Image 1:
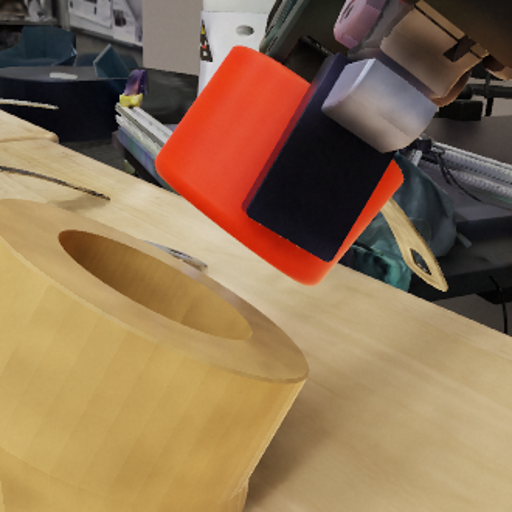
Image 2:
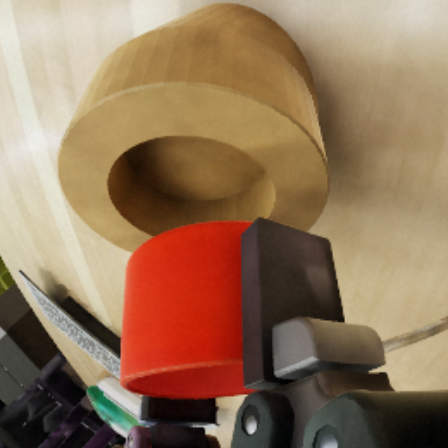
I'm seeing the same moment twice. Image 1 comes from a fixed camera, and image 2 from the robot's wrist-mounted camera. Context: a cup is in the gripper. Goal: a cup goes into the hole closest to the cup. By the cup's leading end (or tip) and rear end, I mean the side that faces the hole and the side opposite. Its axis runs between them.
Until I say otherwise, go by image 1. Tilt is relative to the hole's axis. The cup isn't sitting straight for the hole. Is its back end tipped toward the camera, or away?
Away

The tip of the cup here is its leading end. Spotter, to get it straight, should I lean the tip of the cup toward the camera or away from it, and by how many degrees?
Away from the camera, 2°

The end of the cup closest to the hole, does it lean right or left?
It leans left.

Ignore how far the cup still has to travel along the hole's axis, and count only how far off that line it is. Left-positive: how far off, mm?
-9.4 mm

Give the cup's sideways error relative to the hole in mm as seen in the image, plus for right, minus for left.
+9.4 mm

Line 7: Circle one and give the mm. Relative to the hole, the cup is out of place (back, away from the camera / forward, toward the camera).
Back, away from the camera, 2.0 mm

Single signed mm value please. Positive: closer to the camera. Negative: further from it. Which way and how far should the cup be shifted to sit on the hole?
2.0
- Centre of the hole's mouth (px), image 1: [159, 282]
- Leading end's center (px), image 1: [232, 229]
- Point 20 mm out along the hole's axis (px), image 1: [198, 212]
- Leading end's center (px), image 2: [215, 263]
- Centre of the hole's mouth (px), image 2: [190, 199]
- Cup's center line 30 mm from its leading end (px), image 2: [226, 364]
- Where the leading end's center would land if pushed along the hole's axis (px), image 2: [217, 208]
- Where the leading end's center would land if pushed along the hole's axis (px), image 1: [193, 298]

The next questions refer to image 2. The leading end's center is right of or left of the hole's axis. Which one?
Right

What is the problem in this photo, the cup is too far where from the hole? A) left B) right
B

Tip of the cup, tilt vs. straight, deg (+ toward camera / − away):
4°

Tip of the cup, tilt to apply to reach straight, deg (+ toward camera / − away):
-4°
